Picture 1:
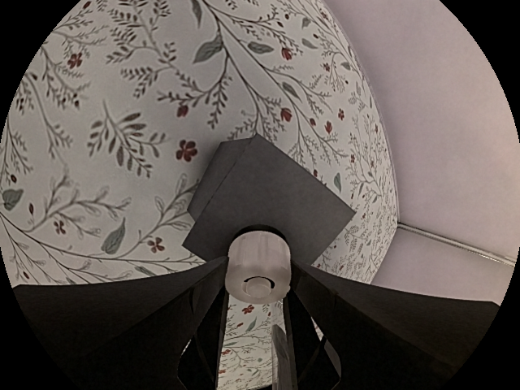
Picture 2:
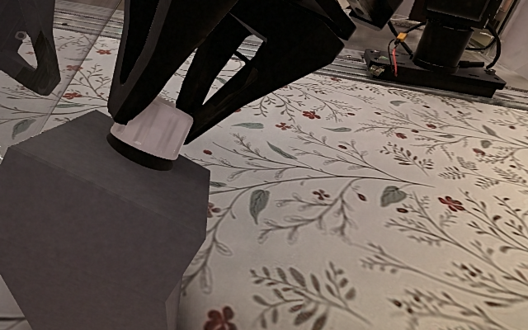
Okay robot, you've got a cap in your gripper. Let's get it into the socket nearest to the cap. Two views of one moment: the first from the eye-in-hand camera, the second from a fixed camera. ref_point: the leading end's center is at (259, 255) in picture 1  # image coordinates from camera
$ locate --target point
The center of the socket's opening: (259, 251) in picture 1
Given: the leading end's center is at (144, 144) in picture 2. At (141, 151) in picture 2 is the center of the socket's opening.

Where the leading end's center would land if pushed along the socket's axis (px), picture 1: (259, 251)

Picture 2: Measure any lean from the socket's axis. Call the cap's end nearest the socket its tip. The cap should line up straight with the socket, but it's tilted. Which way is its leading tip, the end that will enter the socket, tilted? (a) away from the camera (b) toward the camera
b

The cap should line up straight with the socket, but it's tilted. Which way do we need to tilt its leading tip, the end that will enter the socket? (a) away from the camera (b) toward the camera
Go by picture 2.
a
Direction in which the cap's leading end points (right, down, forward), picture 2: [-0.45, 0.89, 0.08]
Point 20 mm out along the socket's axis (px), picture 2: (164, 110)
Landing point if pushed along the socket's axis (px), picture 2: (141, 151)
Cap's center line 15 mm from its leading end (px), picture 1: (258, 280)
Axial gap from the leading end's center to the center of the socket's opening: 0.32 cm
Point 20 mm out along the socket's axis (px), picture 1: (259, 278)
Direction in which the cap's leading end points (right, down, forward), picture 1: [0.01, -0.40, 0.92]

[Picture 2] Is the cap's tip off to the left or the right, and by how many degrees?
The right, 4°
